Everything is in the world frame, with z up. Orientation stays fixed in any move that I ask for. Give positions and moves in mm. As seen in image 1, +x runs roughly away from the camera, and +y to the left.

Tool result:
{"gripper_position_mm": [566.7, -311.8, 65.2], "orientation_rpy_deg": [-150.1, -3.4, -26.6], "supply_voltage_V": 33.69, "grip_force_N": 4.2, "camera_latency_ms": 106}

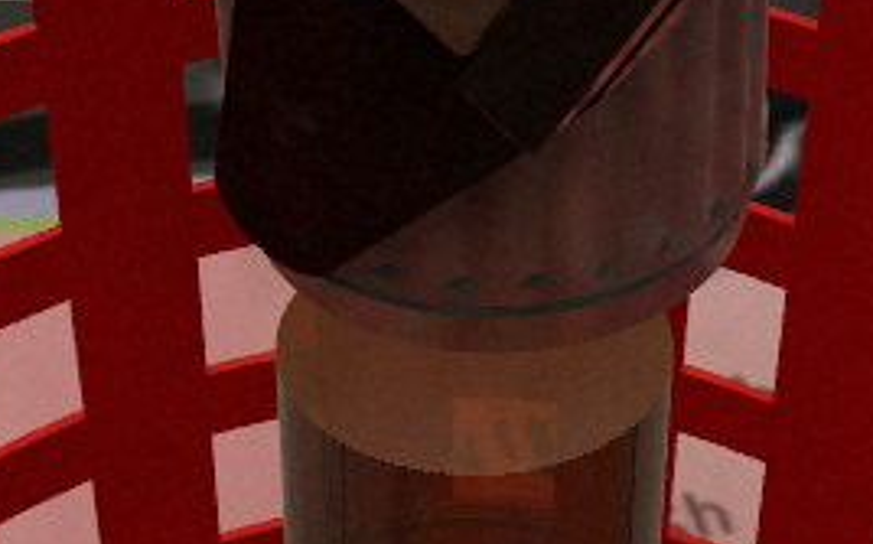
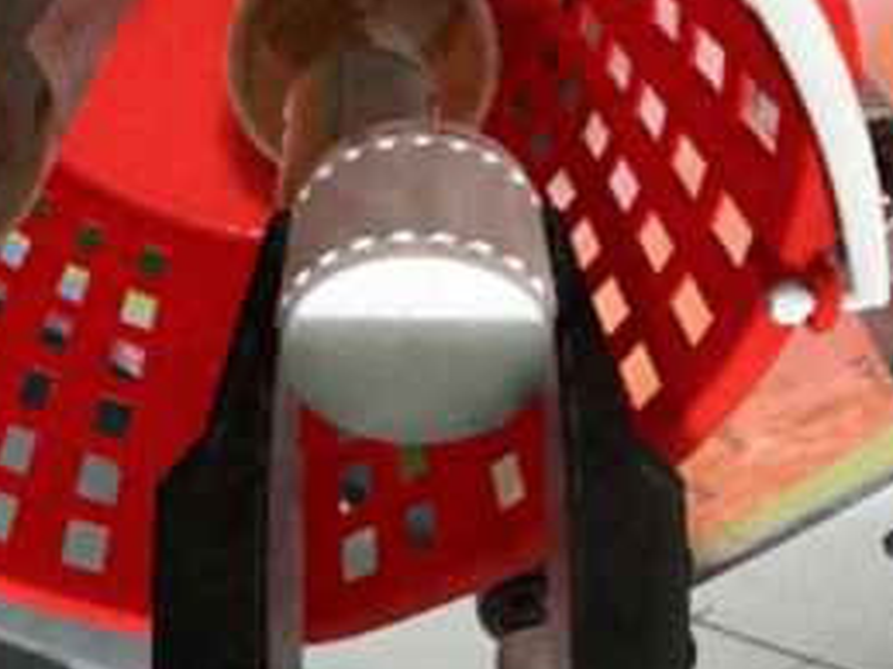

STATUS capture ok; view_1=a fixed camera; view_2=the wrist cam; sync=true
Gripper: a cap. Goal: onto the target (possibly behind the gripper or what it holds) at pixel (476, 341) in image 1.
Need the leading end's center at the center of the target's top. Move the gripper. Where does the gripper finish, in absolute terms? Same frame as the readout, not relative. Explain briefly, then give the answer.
Now at [566.7, -311.8, 65.2]
Move by [-8.1, 0.5, -5.6]
x: 566.7 - 8.1 = 558.6
y: -311.8 + 0.5 = -311.3
z: 65.2 - 5.6 = 59.6
=> [558.6, -311.3, 59.6]
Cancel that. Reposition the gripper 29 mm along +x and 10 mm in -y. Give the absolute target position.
[595.7, -321.8, 65.2]
